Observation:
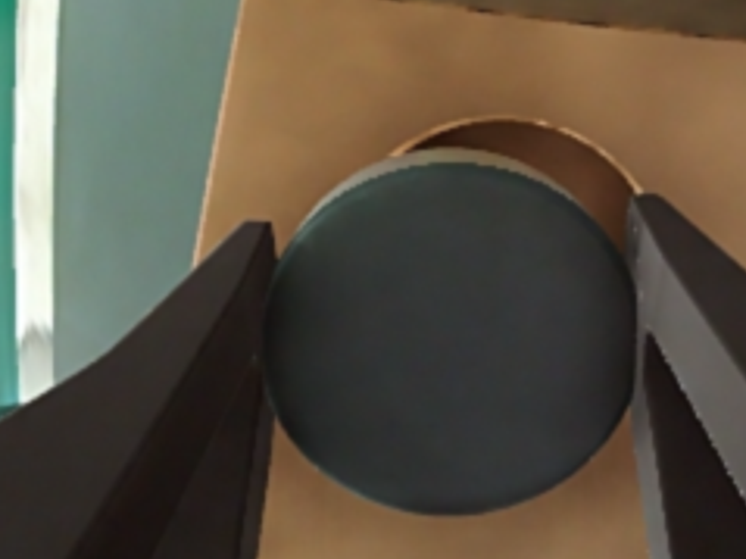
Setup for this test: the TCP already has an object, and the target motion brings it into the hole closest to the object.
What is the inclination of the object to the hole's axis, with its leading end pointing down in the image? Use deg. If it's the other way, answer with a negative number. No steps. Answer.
-7.2

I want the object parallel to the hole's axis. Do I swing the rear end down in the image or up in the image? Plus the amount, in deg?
Up, 7.2 degrees

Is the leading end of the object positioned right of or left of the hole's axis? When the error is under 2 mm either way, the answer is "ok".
Left

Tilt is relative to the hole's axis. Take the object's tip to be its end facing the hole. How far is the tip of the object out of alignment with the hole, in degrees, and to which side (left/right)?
5.3 degrees, left

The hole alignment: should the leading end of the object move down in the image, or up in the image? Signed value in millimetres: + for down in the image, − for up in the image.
-2.9

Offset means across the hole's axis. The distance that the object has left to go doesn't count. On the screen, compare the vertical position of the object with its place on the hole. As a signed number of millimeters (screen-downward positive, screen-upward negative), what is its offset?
+2.9 mm
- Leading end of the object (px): (448, 313)
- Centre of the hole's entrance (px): (497, 281)
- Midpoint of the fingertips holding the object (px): (450, 254)
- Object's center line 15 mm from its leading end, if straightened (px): (436, 332)
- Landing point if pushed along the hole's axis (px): (453, 304)
